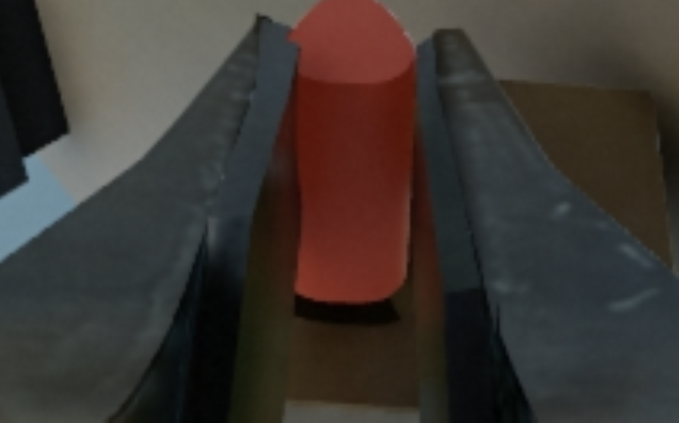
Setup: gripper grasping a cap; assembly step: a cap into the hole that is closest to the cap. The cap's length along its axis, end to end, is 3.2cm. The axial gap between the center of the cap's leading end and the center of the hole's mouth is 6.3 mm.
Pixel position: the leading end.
(344, 255)
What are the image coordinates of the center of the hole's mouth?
(345, 251)
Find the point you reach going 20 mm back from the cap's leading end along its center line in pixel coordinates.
(347, 128)
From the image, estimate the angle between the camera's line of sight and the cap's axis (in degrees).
35°
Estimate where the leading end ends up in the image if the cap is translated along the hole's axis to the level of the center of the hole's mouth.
(338, 280)
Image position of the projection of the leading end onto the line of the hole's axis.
(351, 226)
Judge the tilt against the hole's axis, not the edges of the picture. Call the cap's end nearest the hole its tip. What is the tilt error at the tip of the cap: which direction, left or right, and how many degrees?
Right, 7°
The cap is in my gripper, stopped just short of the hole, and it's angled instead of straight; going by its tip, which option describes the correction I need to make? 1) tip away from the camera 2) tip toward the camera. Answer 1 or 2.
1
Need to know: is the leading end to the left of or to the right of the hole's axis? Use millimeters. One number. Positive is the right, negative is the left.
0.0
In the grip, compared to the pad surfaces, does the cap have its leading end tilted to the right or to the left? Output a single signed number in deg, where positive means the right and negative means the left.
0
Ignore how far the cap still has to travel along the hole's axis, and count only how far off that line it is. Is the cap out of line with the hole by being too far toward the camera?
Yes
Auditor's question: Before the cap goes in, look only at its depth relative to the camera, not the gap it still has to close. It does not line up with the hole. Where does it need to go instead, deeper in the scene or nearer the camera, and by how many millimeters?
Deeper in the scene, 3.3 mm
